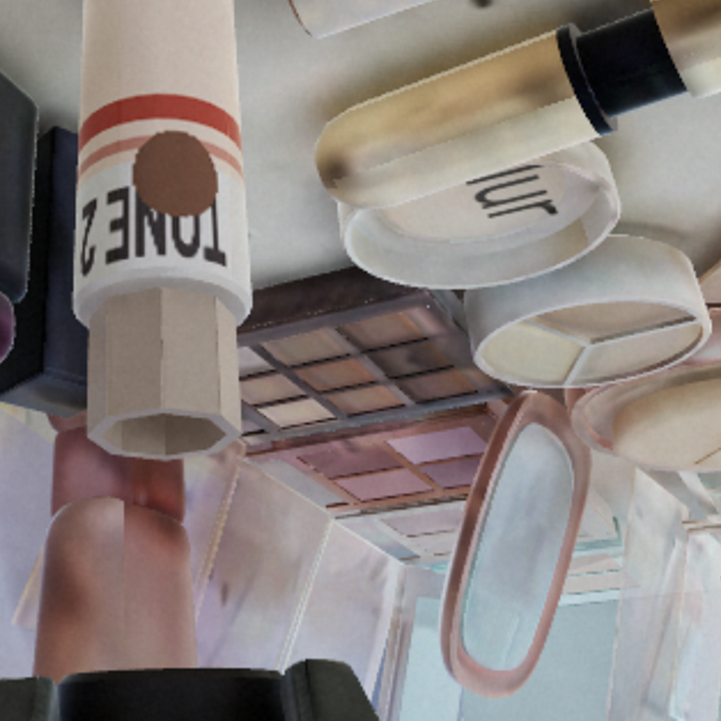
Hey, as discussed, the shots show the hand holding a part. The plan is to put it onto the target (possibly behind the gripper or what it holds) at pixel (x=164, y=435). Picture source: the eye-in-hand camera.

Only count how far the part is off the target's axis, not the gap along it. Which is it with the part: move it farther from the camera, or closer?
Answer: Move it farther from the camera, 3.1 mm.
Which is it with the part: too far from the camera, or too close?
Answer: Too close to the camera, 3.1 mm.
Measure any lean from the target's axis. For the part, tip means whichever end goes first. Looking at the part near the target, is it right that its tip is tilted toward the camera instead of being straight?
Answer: Yes
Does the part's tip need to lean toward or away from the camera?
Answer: It needs to lean away from the camera.
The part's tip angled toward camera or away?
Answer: toward
